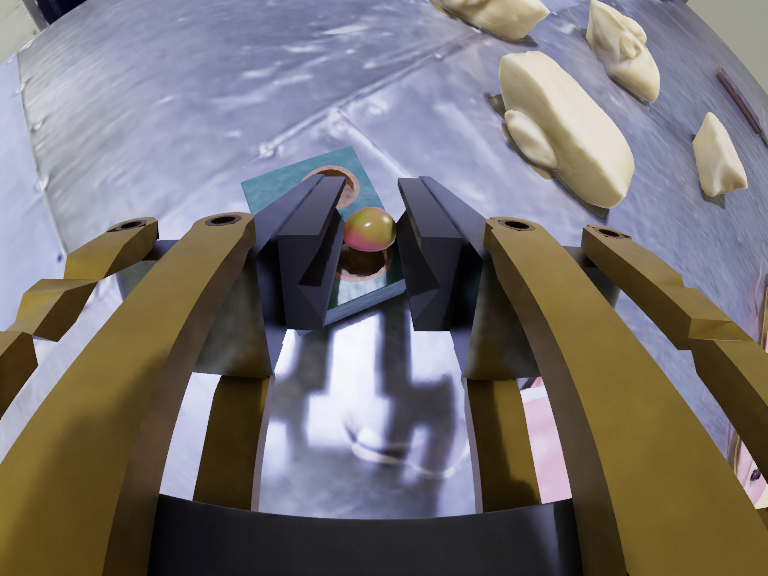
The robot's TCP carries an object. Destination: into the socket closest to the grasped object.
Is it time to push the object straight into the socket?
Not yet. Swing the object's top 8° left and 5° closer to the camera, pivoting on its leading end. Shift the object 1.1 mm left and 5.1 mm closer to the camera. Then guide it straight in.

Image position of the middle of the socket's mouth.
(359, 256)

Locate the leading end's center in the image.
(368, 233)

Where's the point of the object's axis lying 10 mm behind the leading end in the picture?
(375, 220)

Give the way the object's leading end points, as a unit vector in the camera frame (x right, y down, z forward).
[-0.30, 0.32, 0.90]

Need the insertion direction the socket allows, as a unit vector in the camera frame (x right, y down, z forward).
[-0.15, 0.27, 0.95]

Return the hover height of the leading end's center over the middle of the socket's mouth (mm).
11.0 mm

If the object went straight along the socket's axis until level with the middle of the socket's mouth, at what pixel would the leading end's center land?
(365, 245)

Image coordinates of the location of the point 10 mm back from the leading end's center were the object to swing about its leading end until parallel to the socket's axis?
(371, 221)

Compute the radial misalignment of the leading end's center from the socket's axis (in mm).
5.3 mm
